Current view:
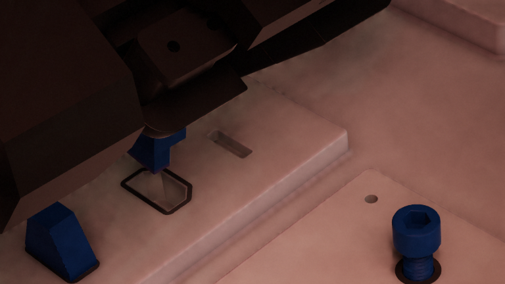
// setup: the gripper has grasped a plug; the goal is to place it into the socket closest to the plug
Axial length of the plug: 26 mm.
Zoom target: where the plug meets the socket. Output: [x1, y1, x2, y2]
[60, 110, 180, 230]
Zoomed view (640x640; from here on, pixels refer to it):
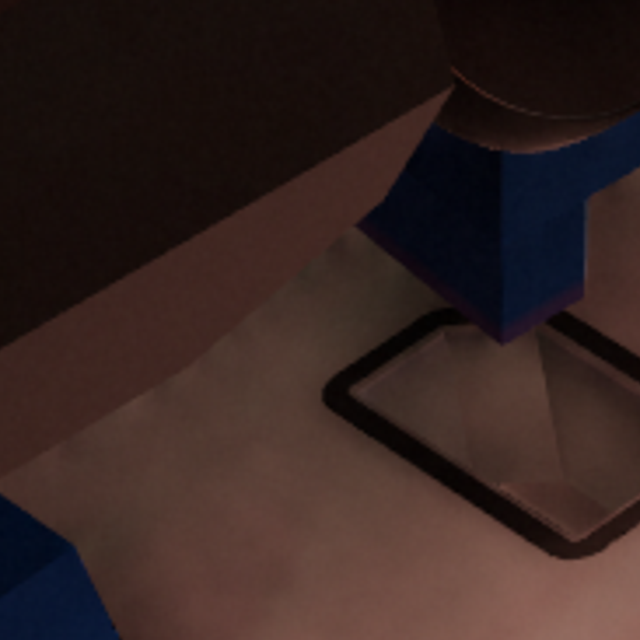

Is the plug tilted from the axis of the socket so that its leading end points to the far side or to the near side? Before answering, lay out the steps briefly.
Leading end at x=458, y=233
10 mm back along its center line: x=459, y=99
If it were straight, that would be at x=431, y=93
The difference has a component of 9.7 px to the near side
At about 11.43 px/mm, that's 9.7 / 11.43 = 0.8 mm
Its top leans asin(0.8 / 10) = 5° that way, so its leading end points to the far side
Answer: Far side

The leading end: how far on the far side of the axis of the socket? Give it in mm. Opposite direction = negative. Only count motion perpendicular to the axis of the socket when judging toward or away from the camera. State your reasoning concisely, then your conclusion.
Leading end at x=458, y=233, socket at x=533, y=414
Gap along the axis ≈ 9.1 mm
Pushed straight in, it lands at x=482, y=357
Its miss has a component of 65.6 px to the far side
Scale that way ≈ 11.67 px/mm
Offset = 65.6 / 11.67 = 5.6 mm
Answer: 5.6

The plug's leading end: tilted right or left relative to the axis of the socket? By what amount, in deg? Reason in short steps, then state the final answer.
Leading end at x=458, y=233
10 mm back along its center line: x=459, y=99
If it were straight, that would be at x=431, y=93
The difference has a component of 26.6 px right
At about 18.48 px/mm, that's 26.6 / 18.48 = 1.4 mm
Its top leans asin(1.4 / 10) = 8° that way, so its leading end points left
Answer: Left, 8°

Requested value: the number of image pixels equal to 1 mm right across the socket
18.1
